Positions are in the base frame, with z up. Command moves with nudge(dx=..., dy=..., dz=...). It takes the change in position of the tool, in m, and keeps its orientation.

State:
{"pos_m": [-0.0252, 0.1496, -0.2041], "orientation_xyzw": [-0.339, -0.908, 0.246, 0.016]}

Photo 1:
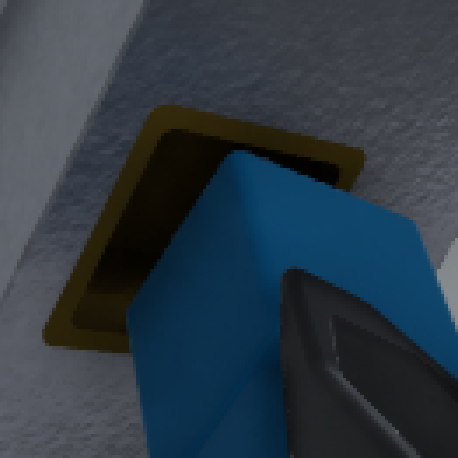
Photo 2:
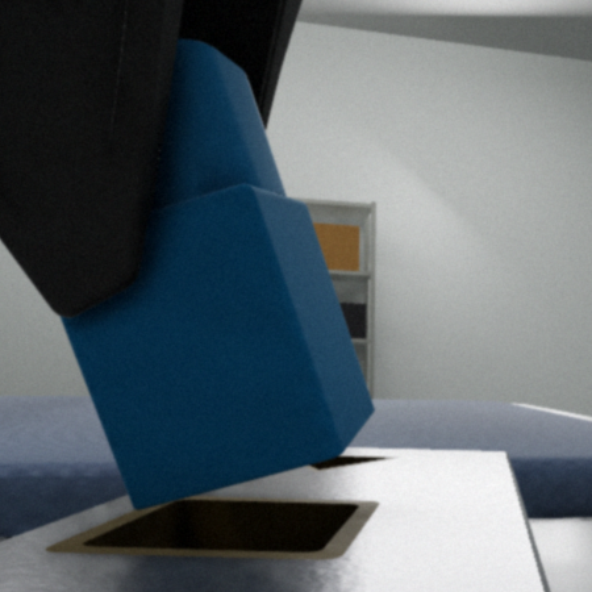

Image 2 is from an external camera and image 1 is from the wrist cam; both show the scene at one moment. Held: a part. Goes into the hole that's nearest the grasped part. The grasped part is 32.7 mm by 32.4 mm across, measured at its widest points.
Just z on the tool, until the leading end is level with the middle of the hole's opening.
nudge(dx=0.0000, dy=0.0000, dz=-0.0106)
